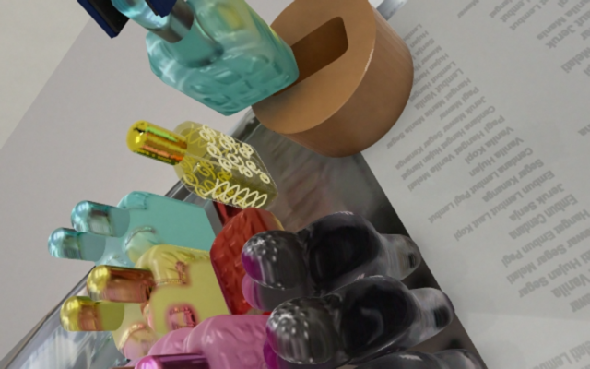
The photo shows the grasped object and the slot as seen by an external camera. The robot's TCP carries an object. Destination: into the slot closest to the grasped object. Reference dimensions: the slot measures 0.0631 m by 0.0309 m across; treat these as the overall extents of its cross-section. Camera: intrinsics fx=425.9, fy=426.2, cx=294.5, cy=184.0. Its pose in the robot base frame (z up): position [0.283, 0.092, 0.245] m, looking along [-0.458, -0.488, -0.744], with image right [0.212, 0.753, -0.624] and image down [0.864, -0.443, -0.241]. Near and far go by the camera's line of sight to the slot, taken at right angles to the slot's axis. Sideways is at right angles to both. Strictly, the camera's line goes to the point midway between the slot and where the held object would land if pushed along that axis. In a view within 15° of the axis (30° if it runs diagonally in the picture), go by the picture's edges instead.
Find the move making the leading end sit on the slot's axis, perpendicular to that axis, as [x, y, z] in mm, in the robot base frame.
[-2.1, 33.3, 0.0]
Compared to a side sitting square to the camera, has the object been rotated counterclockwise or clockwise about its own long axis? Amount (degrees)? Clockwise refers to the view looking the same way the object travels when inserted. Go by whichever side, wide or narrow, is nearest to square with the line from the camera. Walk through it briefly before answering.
Across its leading end, its midline runs from [221, 102] to [296, 62]
Square to the camera, that would run from [231, 120] to [284, 45]
So it's rolled about 32° clockwise
So: 32 degrees clockwise
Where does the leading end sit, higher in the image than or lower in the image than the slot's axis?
lower
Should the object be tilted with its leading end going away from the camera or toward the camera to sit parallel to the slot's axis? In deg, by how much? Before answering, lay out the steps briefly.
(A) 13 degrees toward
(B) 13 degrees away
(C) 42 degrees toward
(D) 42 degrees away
If it were straight, the object would be seen about 52° from end-on
It's seen about 39° from end-on
Its tail end leans 52 - 39 = 13° toward the camera, so its leading end points away from the camera
So: A
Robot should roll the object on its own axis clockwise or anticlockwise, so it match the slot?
clockwise
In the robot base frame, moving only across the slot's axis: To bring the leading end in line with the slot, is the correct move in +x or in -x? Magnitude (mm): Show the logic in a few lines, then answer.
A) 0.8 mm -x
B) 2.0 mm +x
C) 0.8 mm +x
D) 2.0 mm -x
Move down in the image ≈ -30.0 mm, along [0.49, -0.87, 0.00]
Move away from the camera ≈ -14.6 mm, along [-0.87, -0.49, 0.00]
x: -30.0 × 0.49 + -14.6 × -0.87 = -2.0 mm
So: D
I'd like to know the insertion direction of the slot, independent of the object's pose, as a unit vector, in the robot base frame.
[0.00, 0.00, -1.00]
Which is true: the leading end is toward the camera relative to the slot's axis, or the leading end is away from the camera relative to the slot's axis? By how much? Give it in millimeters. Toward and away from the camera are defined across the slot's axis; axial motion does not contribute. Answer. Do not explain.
14.6 mm away
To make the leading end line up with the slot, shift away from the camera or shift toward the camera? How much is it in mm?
14.6 mm toward
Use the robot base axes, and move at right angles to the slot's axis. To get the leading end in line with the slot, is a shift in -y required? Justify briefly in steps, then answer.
Move down in the image ≈ -30.0 mm, along [0.49, -0.87, 0.00]
Move away from the camera ≈ -14.6 mm, along [-0.87, -0.49, 0.00]
y: -30.0 × -0.87 + -14.6 × -0.49 = 33.3 mm
So: no
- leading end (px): [257, 83]
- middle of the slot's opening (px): [304, 57]
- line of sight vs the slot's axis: 49 degrees
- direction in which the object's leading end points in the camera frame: [0.44, 0.18, 0.88]
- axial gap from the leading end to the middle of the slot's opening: 9.6 mm
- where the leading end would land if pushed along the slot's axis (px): [267, 89]
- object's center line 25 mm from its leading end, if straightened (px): [229, 66]
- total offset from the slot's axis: 33.3 mm
